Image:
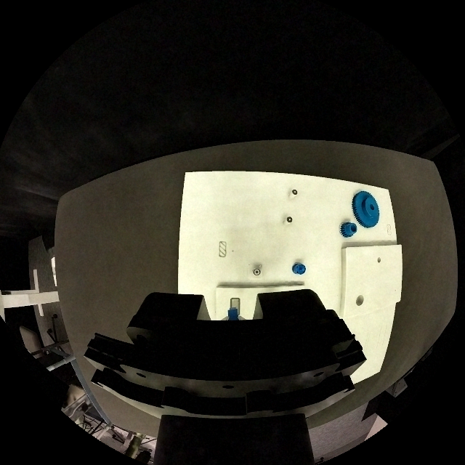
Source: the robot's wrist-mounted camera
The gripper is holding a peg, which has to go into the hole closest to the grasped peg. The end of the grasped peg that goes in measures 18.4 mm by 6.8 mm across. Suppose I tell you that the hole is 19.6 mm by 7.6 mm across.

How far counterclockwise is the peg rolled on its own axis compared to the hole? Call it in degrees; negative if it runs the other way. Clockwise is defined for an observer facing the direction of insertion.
+8

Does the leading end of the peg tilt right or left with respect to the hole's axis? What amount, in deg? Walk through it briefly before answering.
Leading end at (233, 315)
10 mm back along its center line: (233, 318)
If it were straight, that would be at (233, 318)
The difference has a component of 0.2 px right
At about 1.01 px/mm, that's 0.2 / 1.01 = 0.2 mm
Its back end leans asin(0.2 / 10) = 1° that way, so its leading end points left
Final answer: Left, 1°

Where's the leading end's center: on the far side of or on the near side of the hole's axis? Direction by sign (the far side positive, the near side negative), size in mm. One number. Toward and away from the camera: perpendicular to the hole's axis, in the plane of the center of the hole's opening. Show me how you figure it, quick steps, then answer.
Leading end at (233, 315), hole at (235, 306)
Gap along the axis ≈ 34.5 mm
Pushed straight in, it lands at (233, 306)
Its miss has a component of 0.2 px to the near side
Scale that way ≈ 0.75 px/mm
Offset = 0.2 / 0.75 = 0.3 mm
Final answer: -0.3
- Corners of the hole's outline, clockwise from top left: (232, 299), (238, 299), (238, 314), (232, 314)
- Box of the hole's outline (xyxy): [232, 299, 238, 314]
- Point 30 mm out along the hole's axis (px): (235, 314)
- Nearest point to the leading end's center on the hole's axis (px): (235, 315)
